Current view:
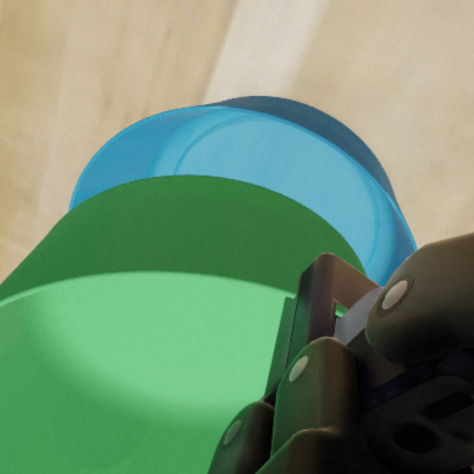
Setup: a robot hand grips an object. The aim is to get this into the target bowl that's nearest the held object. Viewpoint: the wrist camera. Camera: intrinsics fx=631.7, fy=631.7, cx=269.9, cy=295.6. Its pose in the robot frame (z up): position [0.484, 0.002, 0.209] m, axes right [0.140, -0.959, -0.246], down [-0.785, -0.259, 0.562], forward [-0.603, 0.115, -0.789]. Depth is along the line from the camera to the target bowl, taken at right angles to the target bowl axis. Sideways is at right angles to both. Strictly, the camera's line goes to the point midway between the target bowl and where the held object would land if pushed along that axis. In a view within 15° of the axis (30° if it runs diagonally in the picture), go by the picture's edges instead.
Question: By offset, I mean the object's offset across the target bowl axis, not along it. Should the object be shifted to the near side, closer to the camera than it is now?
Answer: No

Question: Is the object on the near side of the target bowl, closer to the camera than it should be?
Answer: Yes

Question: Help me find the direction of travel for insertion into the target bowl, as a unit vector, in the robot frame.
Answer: [0.00, 0.00, -1.00]

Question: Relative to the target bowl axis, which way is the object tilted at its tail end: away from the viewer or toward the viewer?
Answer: Away

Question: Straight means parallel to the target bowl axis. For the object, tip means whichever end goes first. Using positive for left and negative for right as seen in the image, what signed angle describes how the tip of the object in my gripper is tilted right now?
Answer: 16°

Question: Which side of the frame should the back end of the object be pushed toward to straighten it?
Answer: Left

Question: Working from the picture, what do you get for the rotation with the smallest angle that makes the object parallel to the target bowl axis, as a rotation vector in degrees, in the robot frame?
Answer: [-14, 9, 0]

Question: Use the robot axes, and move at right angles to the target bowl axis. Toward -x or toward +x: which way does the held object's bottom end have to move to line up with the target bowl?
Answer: -x

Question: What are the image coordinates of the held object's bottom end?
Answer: (205, 306)

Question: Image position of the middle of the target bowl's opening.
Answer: (236, 287)

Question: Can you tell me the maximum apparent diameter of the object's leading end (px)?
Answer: 331 px

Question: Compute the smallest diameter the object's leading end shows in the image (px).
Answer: 226 px

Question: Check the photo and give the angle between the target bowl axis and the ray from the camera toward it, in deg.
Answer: 38°

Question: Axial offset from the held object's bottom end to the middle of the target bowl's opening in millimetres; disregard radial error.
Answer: 20.9 mm

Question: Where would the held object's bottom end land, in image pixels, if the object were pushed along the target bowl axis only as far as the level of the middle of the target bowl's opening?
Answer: (226, 269)

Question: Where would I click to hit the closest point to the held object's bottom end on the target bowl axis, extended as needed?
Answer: (216, 325)

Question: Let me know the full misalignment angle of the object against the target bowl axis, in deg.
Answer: 17°
